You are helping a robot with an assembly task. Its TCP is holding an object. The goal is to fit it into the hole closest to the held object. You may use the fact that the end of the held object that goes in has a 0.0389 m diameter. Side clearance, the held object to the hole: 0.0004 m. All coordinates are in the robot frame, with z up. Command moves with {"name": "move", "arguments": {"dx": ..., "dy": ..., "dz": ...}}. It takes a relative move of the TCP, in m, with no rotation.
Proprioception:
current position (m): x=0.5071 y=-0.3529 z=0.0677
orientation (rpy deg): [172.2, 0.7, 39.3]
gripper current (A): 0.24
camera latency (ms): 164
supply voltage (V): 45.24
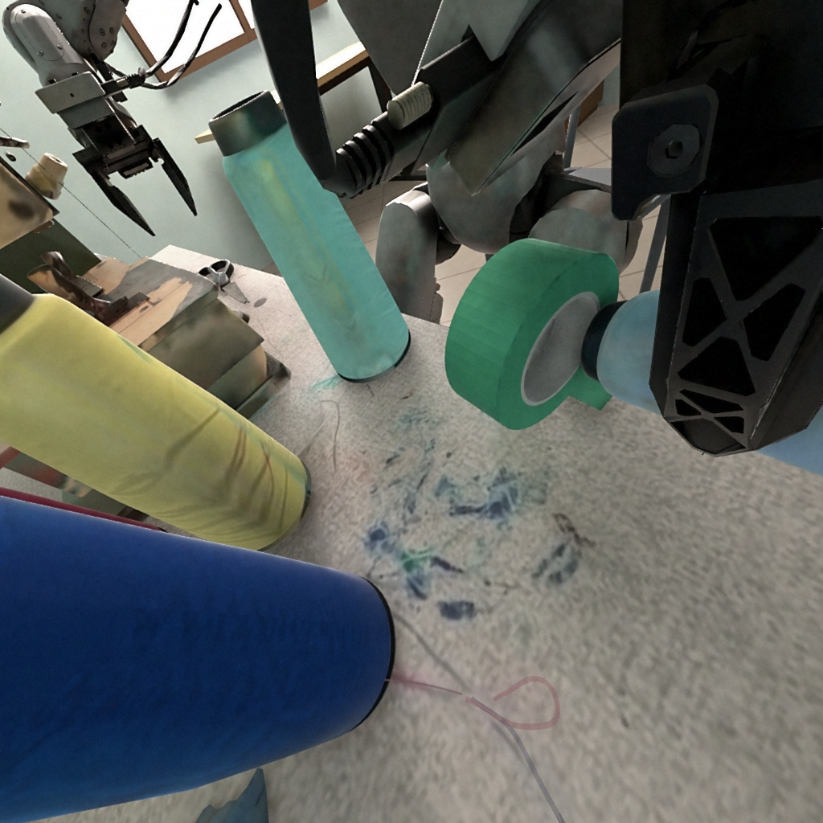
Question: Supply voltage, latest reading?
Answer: 45.24 V
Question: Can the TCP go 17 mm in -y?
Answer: {"name": "move", "arguments": {"dx": 0.0000, "dy": -0.0170, "dz": 0.0000}}
